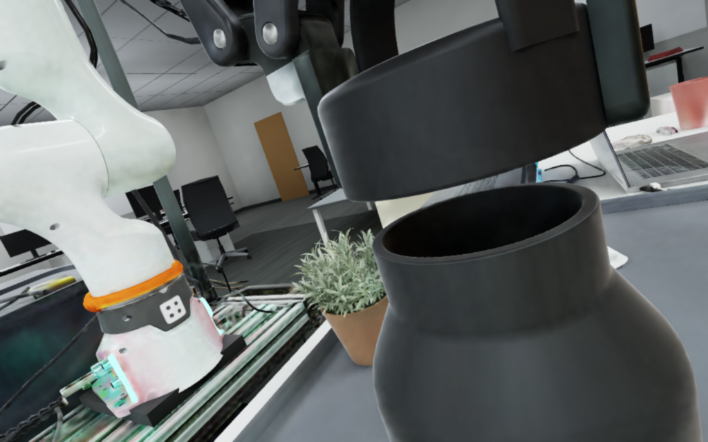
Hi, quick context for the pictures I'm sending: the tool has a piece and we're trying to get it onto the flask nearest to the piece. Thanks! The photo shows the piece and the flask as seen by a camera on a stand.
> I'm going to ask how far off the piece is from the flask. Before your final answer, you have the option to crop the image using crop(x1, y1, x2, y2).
crop(298, 0, 708, 410)
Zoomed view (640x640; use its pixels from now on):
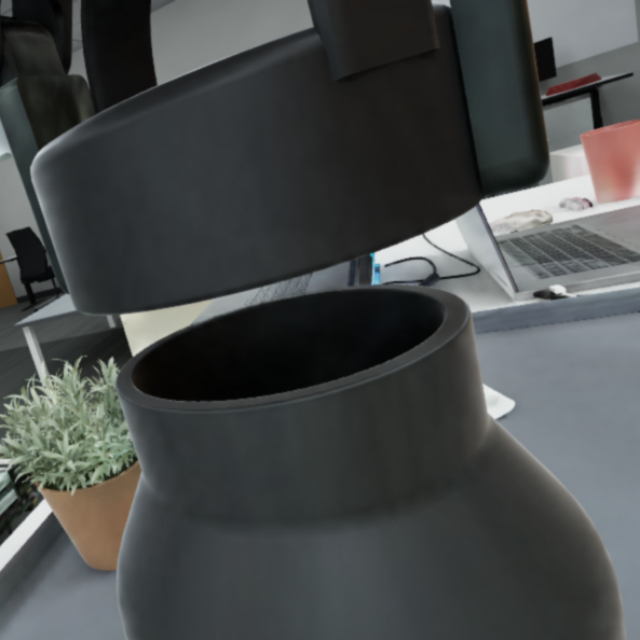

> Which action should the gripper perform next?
Shift the piece 0.7 mm left and 3.4 mm closer to the camera. Then guide it straight on.

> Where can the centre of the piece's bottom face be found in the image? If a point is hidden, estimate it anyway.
(256, 251)

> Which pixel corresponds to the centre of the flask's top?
(272, 337)

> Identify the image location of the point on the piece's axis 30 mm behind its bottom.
(205, 54)

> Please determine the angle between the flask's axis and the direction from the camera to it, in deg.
73.3°

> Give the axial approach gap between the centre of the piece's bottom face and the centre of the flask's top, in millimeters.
13.3 mm

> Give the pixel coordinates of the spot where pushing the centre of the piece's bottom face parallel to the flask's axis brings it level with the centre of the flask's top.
(276, 330)
